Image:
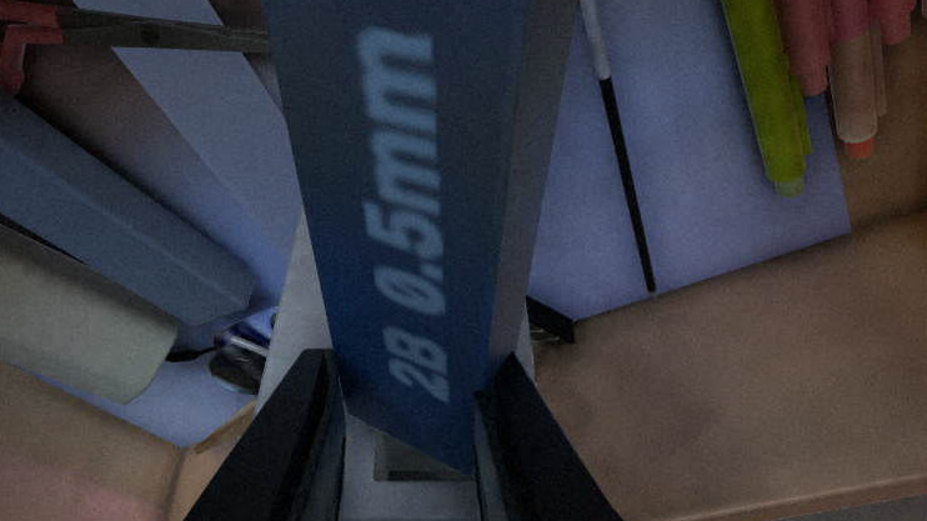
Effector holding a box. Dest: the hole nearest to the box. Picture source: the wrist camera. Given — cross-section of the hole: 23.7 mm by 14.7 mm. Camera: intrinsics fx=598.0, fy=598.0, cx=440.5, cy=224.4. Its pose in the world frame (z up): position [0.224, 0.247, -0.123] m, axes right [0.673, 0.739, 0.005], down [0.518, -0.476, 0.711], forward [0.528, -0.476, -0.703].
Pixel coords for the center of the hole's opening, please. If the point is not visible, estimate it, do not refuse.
(440, 440)

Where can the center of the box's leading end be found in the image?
(426, 409)

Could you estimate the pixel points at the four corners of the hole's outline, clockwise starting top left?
(378, 404), (501, 403), (508, 481), (372, 481)

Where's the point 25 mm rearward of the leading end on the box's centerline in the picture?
(425, 319)

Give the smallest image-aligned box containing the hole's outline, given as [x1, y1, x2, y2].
[372, 403, 508, 481]

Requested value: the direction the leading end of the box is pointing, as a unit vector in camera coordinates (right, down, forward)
[-0.01, 0.71, 0.71]

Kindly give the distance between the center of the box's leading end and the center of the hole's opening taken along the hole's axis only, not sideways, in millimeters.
14.2

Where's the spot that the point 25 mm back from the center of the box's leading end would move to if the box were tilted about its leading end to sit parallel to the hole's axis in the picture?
(424, 320)

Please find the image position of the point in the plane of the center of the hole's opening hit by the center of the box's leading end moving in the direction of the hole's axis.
(427, 447)

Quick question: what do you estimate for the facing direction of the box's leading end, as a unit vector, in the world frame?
[0.73, -0.68, 0.01]

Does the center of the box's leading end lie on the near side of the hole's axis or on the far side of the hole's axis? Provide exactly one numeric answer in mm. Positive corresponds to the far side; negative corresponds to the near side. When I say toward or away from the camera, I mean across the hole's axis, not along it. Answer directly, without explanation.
-1.2

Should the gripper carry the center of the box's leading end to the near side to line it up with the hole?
no

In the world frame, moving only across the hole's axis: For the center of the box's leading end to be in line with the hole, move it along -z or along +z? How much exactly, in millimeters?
1.3 mm -z

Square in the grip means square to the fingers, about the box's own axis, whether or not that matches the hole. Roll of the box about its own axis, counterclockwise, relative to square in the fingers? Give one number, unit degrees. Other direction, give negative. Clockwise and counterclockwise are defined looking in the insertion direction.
-29

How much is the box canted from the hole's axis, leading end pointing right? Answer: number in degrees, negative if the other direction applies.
0

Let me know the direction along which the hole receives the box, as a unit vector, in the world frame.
[0.74, -0.68, 0.00]

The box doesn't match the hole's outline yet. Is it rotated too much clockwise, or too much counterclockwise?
It's rotated too much clockwise.

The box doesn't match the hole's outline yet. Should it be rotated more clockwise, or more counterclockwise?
It should be rotated more counterclockwise.

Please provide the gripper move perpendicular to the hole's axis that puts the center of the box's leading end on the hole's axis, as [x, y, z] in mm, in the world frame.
[1.5, 1.7, -1.3]
